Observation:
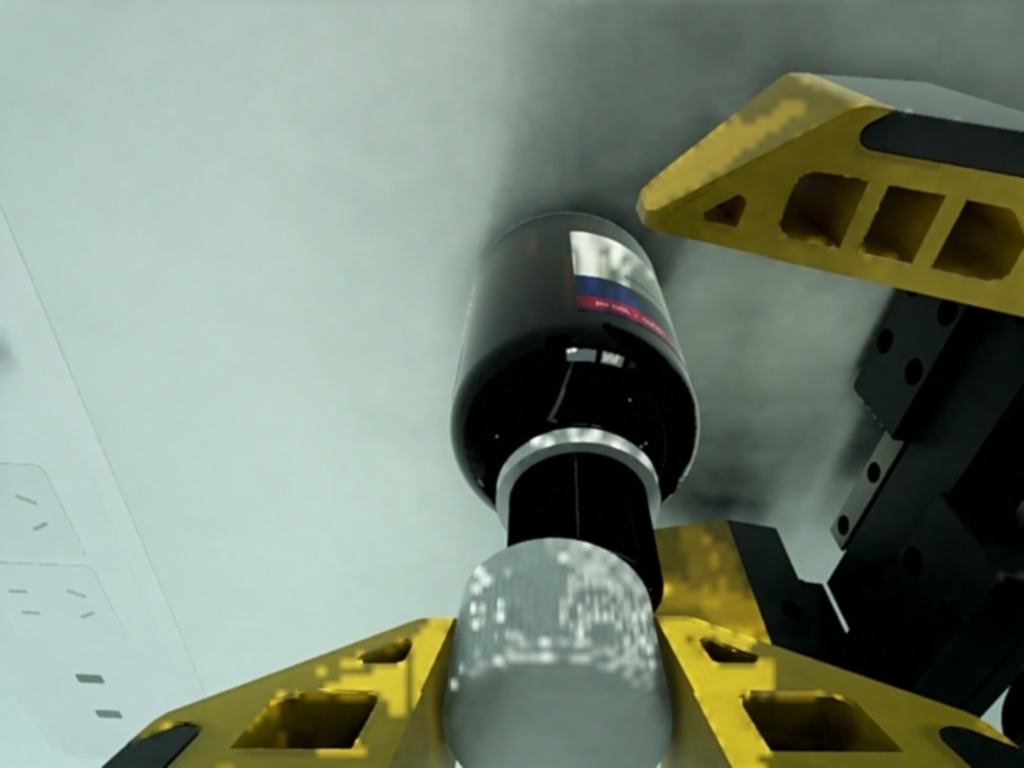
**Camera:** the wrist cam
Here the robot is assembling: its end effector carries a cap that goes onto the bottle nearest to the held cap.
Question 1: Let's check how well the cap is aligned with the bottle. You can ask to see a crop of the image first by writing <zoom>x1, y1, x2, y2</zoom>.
<zoom>390, 398, 760, 768</zoom>
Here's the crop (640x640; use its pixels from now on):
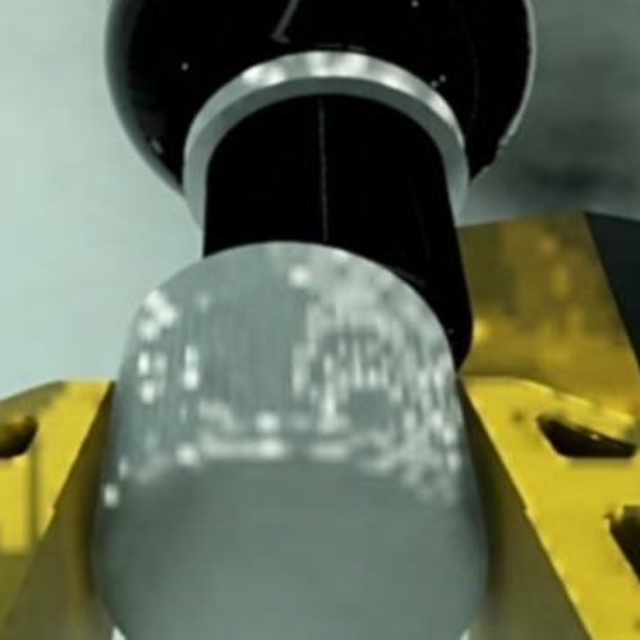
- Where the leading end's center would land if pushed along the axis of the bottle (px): (283, 340)
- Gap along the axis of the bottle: 3.7 mm
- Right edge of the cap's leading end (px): (451, 372)
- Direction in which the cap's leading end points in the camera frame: [0.04, -0.41, 0.91]

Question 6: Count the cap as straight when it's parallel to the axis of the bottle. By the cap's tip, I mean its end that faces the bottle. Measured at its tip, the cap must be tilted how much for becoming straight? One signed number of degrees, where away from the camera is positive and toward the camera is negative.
-10°

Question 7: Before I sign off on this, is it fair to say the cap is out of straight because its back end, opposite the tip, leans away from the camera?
No
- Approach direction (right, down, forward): [0.03, -0.56, 0.83]
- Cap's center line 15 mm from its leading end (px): (287, 529)
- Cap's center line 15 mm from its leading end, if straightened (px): (288, 553)
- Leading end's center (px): (284, 376)
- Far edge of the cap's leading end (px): (291, 498)
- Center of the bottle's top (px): (335, 336)

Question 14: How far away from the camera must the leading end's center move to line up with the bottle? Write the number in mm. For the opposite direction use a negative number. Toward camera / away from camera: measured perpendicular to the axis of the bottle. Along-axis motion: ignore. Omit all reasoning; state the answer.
-0.4
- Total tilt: 10°
